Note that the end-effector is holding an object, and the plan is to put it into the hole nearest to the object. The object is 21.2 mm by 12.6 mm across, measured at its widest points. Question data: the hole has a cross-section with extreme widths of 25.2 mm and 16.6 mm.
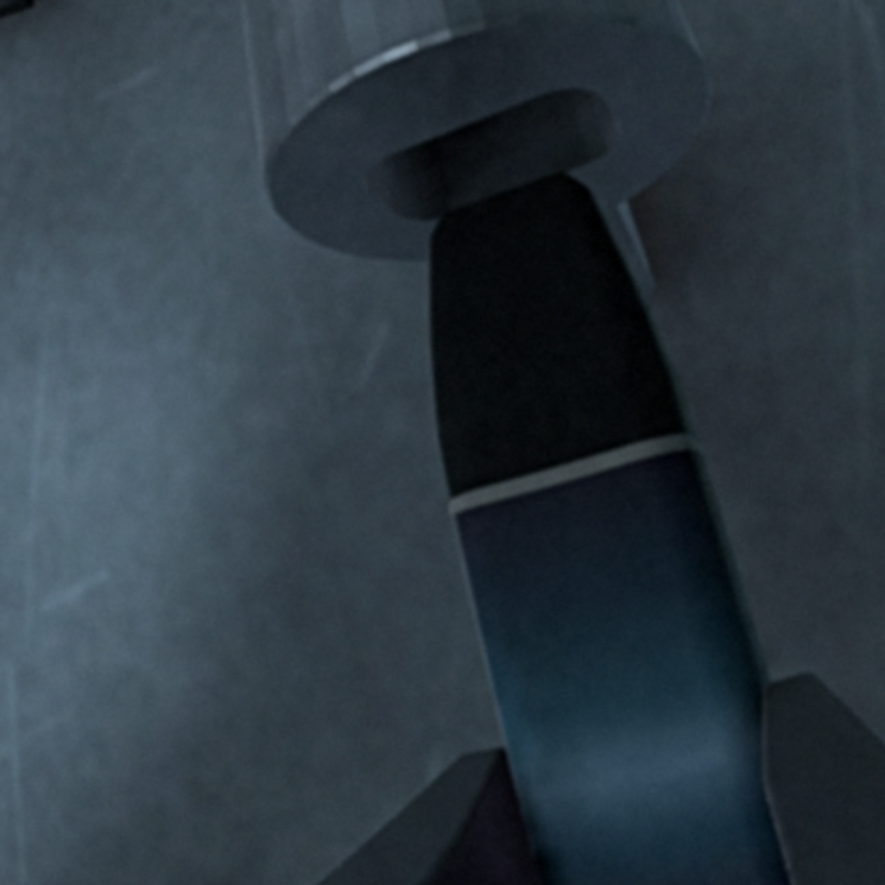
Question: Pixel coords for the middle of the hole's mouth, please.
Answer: (494, 159)

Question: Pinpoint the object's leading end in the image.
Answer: (506, 200)

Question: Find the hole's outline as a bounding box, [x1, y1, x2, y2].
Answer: [363, 88, 621, 220]

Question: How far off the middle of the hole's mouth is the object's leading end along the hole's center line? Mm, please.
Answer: 6.5 mm

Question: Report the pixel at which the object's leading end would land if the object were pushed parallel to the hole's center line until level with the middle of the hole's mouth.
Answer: (491, 142)

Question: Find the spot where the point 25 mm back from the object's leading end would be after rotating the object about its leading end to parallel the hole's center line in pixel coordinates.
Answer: (577, 453)

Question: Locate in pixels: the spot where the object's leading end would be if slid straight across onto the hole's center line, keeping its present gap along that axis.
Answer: (510, 216)

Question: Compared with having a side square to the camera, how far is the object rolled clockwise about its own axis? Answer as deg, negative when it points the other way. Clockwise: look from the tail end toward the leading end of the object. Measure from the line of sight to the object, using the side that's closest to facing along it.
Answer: -14.3

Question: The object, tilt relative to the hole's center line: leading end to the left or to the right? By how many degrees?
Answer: 1.3° right

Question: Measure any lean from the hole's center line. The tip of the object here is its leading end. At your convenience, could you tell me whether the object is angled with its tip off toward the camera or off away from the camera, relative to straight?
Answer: Toward

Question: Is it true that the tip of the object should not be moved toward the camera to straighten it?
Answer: Yes

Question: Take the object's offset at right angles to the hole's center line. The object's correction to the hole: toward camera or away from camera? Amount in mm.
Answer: Away from camera, 3.6 mm.

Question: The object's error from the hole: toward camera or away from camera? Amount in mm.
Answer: Toward camera, 3.6 mm.
